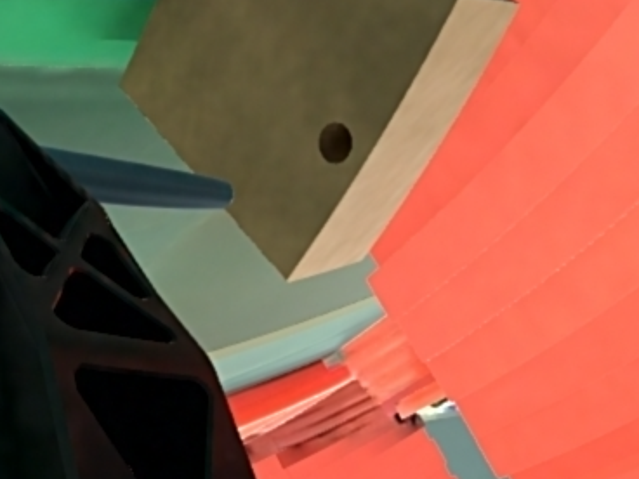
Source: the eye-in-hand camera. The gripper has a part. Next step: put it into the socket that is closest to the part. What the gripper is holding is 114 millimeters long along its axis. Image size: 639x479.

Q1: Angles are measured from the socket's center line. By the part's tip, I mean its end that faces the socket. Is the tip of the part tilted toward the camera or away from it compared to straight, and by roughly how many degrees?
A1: Away from the camera, 10°
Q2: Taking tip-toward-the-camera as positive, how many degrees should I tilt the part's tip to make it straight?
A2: 10 degrees
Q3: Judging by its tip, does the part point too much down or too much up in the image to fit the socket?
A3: down
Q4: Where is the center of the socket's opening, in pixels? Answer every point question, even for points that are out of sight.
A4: (335, 143)
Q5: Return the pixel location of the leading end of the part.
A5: (224, 195)
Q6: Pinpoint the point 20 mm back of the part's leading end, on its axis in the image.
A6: (146, 186)
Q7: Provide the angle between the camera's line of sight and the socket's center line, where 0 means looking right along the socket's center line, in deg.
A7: 36
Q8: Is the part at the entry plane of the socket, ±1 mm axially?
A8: no
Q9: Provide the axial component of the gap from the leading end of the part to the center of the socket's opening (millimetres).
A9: 33
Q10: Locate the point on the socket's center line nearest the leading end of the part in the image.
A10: (220, 153)
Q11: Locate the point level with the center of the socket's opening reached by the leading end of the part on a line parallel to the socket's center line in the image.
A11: (338, 178)
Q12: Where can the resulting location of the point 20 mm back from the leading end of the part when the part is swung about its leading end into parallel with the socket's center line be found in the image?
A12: (130, 205)
